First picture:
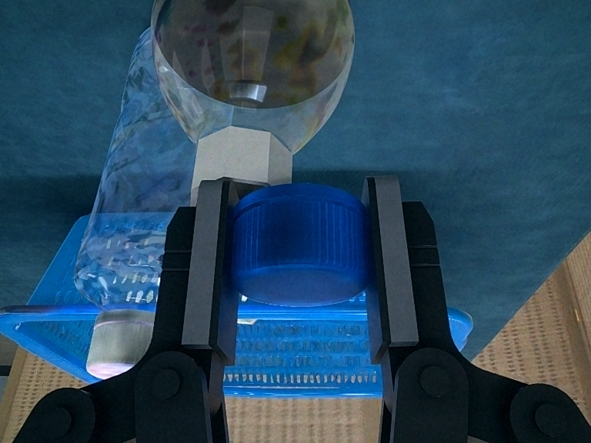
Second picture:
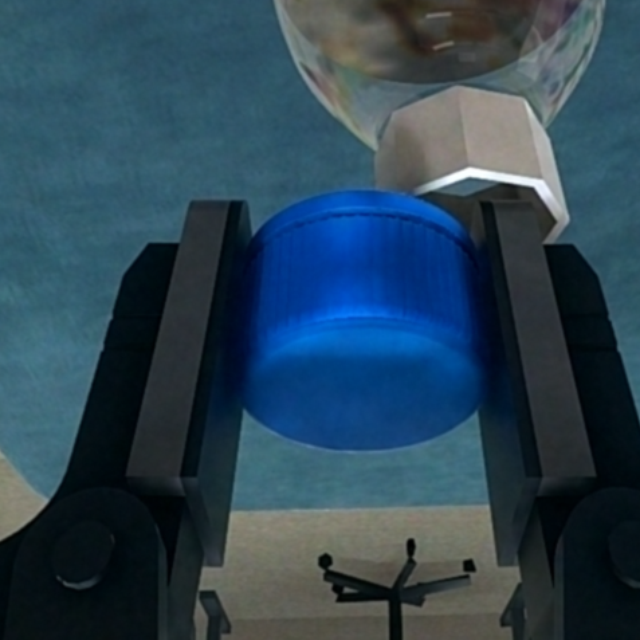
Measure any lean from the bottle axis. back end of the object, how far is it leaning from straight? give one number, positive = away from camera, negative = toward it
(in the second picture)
-5.0°

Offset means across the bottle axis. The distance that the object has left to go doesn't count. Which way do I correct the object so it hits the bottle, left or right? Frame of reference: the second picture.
right

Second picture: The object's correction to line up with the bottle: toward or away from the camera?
Toward

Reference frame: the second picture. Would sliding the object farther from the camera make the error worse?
Yes

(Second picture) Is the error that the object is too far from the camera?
Yes
